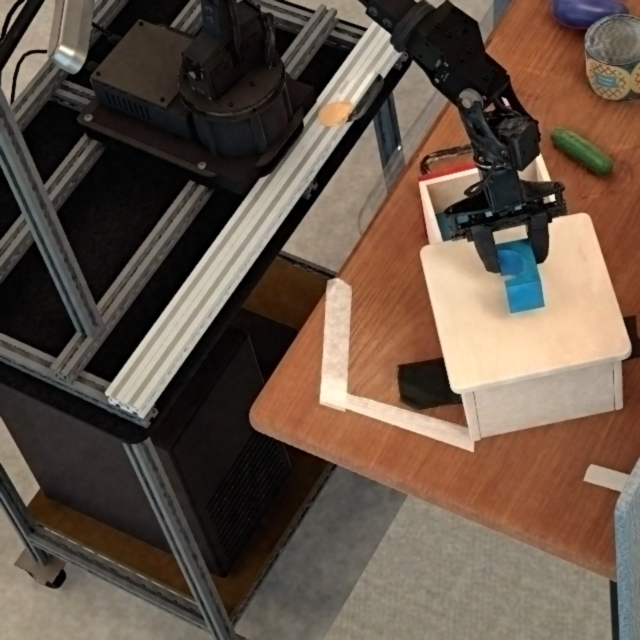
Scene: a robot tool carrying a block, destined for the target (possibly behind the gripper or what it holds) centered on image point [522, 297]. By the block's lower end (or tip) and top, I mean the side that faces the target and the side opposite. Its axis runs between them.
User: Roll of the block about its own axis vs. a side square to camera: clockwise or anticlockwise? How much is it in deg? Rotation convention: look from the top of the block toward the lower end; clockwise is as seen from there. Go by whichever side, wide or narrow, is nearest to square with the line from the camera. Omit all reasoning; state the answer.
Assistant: Anticlockwise, 4°

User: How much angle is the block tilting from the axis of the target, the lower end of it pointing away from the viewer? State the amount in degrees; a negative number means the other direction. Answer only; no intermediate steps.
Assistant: -15

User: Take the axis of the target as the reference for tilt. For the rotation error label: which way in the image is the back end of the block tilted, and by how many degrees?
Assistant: Left, 2°

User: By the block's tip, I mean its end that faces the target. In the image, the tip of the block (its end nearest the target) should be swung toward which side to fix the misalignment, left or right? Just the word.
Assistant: left

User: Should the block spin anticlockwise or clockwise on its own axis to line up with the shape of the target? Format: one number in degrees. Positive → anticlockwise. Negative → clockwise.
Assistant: +1

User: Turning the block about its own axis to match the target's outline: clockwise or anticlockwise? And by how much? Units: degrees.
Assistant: Anticlockwise, 1°

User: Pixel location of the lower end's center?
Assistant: (521, 288)

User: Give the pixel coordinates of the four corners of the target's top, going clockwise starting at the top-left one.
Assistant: (418, 246), (589, 209), (633, 351), (451, 390)

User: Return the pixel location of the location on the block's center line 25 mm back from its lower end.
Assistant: (518, 265)

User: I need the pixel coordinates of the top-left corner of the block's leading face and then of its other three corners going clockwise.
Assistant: (499, 269), (532, 263), (545, 307), (510, 314)

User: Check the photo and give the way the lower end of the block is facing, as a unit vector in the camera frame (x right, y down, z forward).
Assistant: [0.19, 0.75, 0.63]

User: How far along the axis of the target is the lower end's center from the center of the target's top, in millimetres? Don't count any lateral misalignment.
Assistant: 15 mm

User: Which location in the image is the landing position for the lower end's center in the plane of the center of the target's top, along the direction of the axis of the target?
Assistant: (522, 298)
